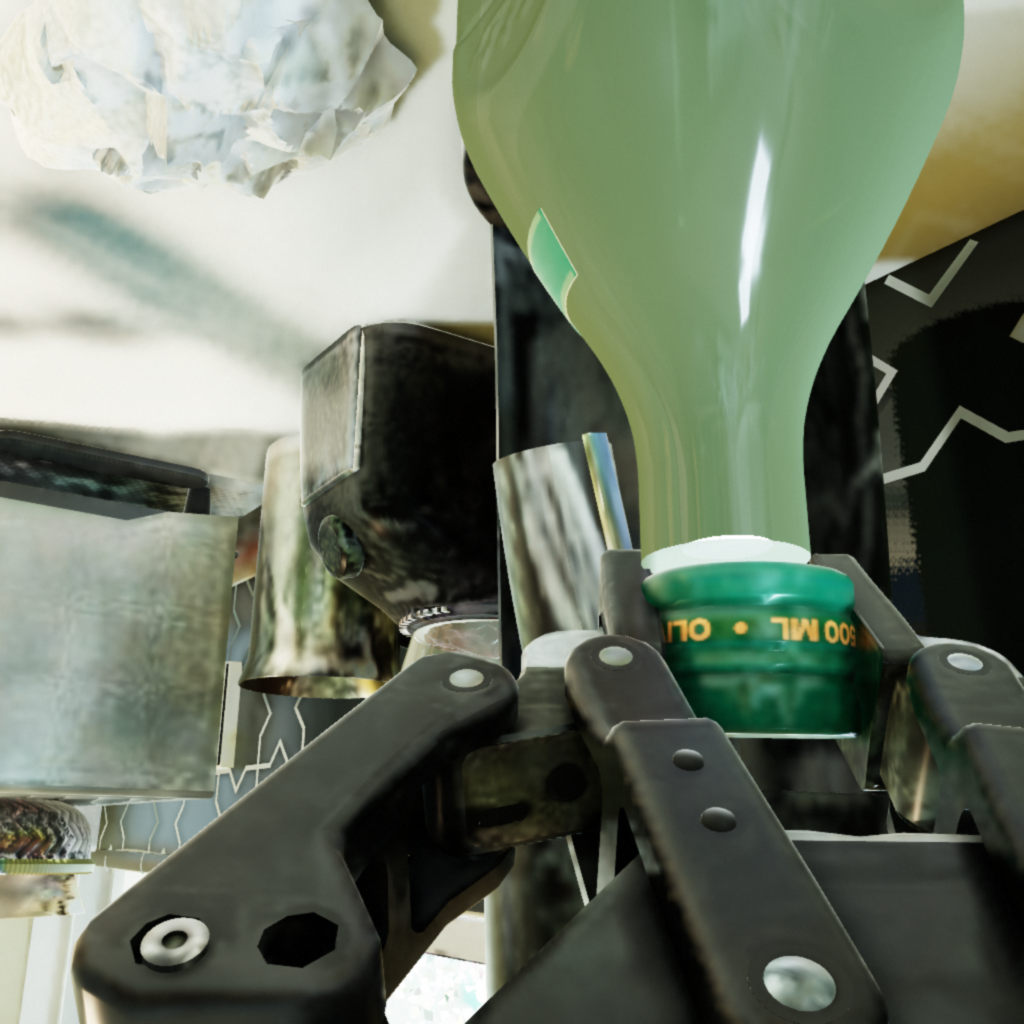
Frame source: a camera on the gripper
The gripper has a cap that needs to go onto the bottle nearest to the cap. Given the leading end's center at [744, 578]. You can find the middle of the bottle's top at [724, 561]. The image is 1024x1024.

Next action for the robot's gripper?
Tilt the cap's tail end 4° toward the viewer, pivoting on its leading end. Shift the cap 2.7 mm to the left. Then slide it straight on.

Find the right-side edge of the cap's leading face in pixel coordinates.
[852, 576]

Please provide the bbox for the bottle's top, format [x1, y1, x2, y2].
[641, 538, 810, 580]

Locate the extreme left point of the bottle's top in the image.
[640, 565]

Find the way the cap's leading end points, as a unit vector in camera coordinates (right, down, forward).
[0.02, -0.97, 0.23]

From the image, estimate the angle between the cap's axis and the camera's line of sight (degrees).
80

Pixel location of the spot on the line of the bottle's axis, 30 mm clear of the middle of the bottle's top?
[736, 764]

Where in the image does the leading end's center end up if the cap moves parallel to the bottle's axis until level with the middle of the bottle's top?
[743, 560]

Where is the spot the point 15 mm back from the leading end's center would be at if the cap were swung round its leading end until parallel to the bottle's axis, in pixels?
[750, 678]
